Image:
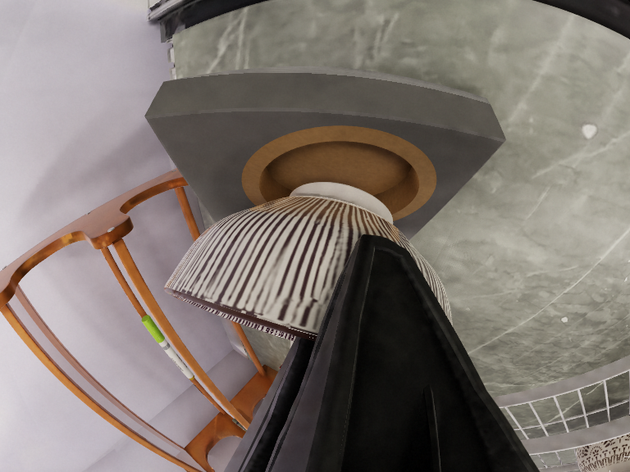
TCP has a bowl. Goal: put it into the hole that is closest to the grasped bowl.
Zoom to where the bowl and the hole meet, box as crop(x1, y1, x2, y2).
crop(210, 30, 580, 400)
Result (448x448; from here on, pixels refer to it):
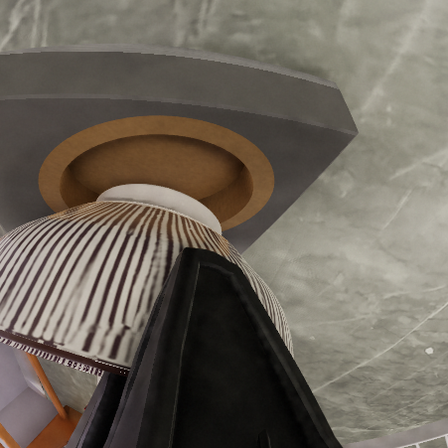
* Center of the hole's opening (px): [156, 197]
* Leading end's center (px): [157, 222]
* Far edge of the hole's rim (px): [156, 235]
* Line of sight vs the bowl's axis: 61°
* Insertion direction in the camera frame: [0.03, -0.94, 0.35]
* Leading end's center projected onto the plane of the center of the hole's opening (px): [157, 198]

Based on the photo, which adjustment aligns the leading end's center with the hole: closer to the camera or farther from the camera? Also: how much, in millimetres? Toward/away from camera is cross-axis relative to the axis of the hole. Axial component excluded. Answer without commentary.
Closer, 1.1 mm

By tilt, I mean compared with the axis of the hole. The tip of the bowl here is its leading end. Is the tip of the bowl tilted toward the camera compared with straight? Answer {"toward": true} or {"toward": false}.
{"toward": false}

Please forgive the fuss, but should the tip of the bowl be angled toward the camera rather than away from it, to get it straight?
Yes
